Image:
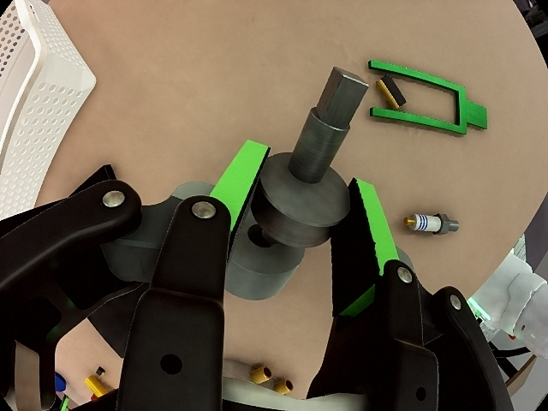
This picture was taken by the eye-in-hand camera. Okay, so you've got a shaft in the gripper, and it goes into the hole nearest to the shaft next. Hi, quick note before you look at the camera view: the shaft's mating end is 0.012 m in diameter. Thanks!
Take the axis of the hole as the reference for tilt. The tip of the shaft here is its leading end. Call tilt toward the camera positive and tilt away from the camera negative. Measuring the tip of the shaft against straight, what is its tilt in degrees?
-10°

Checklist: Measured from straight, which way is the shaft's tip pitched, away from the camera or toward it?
The tip is pitched 10° away from the camera.

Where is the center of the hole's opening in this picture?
(262, 235)

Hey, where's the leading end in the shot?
(273, 234)

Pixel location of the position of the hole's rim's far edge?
(267, 225)

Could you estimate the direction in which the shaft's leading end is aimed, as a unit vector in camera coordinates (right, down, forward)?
[-0.27, 0.63, 0.73]

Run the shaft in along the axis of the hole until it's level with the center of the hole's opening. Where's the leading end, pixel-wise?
(271, 237)

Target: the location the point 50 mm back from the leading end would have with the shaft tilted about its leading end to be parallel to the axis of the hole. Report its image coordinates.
(313, 149)
